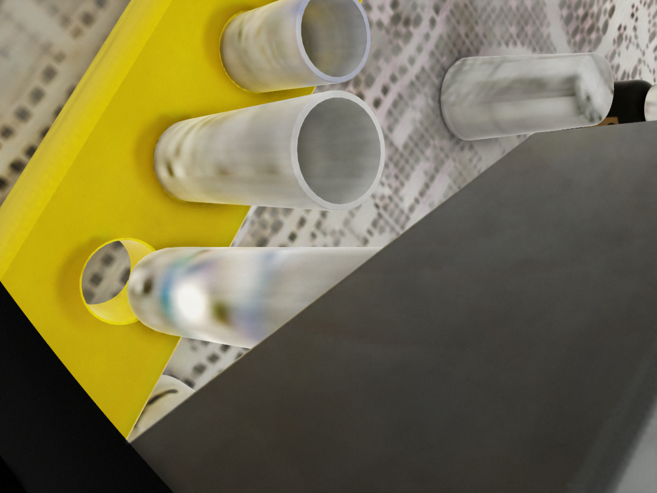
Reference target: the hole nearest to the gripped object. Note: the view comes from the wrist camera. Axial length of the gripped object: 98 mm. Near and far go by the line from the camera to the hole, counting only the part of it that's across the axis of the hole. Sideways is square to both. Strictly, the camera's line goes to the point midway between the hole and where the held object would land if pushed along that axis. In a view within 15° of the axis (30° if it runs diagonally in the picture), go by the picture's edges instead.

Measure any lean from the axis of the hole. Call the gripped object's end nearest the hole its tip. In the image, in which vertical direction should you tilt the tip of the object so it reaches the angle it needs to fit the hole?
Up

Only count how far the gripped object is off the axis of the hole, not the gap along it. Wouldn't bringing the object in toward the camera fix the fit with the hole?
Yes

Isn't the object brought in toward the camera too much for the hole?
No

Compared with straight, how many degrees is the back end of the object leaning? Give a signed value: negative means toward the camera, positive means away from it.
+7°

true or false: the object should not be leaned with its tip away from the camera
false
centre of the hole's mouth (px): (124, 281)
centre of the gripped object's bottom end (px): (154, 288)
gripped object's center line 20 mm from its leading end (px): (222, 294)
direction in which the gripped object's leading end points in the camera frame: [-0.75, -0.01, 0.66]
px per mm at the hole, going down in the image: 5.3
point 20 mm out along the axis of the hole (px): (168, 300)

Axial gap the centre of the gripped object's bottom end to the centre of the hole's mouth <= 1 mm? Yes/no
no
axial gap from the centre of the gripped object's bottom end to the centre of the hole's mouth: 5.9 mm
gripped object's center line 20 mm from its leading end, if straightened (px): (202, 309)
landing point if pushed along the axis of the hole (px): (141, 283)
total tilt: 12°
